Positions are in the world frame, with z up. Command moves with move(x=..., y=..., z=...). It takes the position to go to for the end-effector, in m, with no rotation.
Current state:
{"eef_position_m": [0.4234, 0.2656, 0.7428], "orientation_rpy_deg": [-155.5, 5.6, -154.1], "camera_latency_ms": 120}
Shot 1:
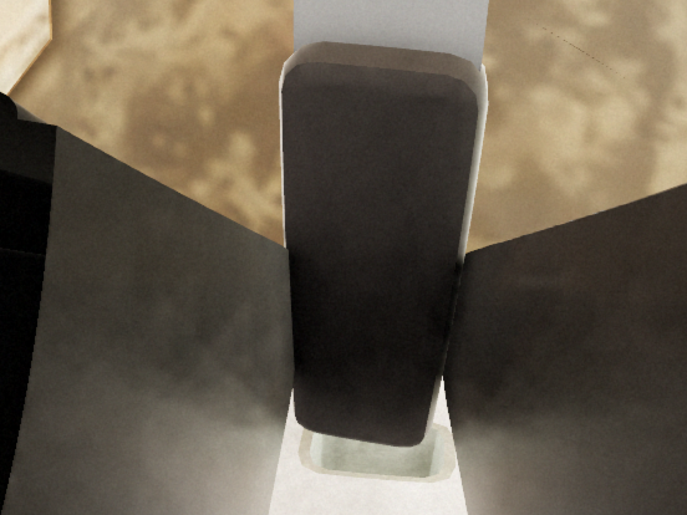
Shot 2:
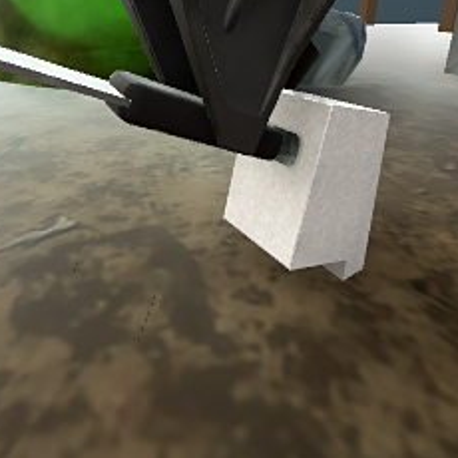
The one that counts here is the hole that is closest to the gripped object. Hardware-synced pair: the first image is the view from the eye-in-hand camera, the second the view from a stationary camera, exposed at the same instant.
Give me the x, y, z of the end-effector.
[0.4234, 0.2656, 0.7428]
